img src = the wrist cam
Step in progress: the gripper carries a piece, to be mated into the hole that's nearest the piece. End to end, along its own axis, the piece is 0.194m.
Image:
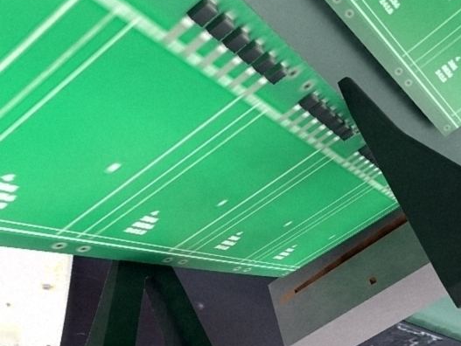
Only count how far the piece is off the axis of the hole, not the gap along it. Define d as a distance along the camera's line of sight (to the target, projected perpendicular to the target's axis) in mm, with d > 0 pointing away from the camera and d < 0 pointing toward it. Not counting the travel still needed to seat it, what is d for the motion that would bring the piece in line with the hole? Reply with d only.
-2
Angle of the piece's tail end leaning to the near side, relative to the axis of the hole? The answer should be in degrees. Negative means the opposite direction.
+14
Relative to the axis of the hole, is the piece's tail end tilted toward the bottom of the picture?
Yes
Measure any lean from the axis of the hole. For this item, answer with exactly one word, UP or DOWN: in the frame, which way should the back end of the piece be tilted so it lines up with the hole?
UP
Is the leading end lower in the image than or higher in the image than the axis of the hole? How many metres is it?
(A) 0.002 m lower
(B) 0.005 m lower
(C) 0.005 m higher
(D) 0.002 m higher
C
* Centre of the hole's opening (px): (359, 247)
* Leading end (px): (353, 233)
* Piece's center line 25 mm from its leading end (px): (330, 224)
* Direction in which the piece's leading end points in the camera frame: [0.40, 0.18, 0.90]
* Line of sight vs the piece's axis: 23 deg
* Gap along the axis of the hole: 0.006 m
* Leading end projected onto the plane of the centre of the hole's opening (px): (360, 236)
